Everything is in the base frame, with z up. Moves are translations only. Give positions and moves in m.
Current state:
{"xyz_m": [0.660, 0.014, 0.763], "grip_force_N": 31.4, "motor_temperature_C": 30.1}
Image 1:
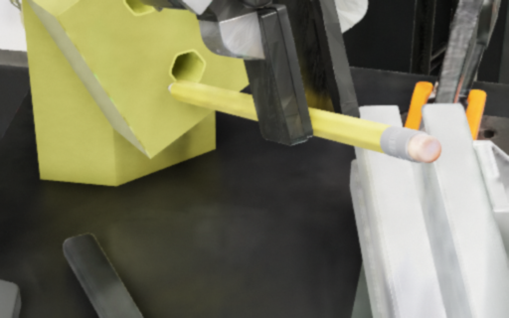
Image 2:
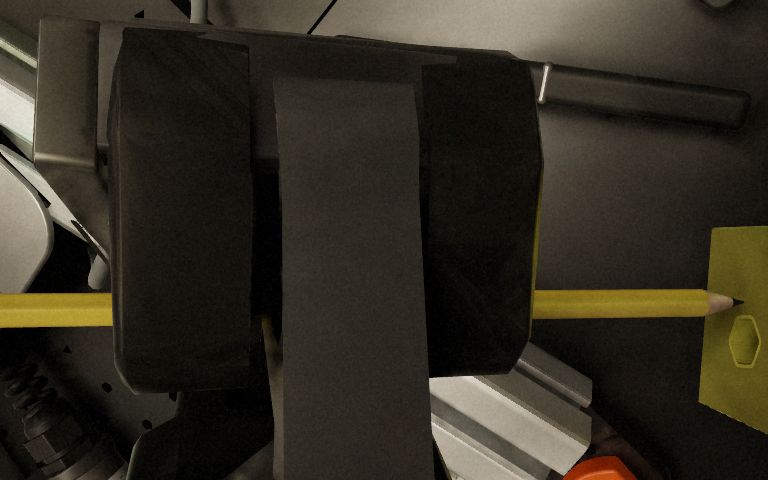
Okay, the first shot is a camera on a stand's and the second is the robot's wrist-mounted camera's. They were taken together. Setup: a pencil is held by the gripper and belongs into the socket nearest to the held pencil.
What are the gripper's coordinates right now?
[0.660, 0.014, 0.763]
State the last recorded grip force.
31.4 N
